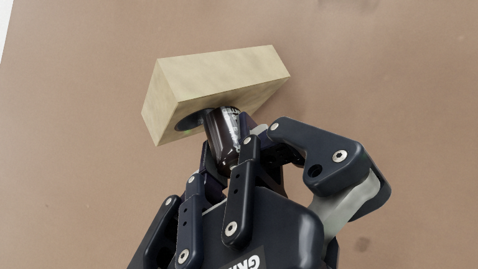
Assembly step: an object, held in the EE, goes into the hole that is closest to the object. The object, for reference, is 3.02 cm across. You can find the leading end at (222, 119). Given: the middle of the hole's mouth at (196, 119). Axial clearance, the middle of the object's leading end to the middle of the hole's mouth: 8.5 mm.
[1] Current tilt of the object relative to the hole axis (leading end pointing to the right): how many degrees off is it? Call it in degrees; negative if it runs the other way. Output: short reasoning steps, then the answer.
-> Leading end at (222, 119)
30 mm back along its center line: (233, 151)
If it were straight, that would be at (240, 154)
The difference has a component of 5.1 px to the left
At about 1.4 px/mm, that's 5.1 / 1.4 = 3.6 mm
Its back end leans asin(3.6 / 30) = 7° that way, so its leading end points to the right
Answer: +7
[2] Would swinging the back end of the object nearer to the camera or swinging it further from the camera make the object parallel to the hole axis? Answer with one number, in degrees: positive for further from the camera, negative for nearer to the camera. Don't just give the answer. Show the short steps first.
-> If it were straight, the object would be seen about 74° from end-on
It's seen about 52° from end-on
Its back end leans 74 - 52 = 22° nearer to the camera, so its leading end points further from the camera
Answer: +22
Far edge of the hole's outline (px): (199, 124)
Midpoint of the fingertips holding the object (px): (232, 135)
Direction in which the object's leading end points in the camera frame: [-0.30, -0.77, 0.56]
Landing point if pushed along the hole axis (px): (217, 109)
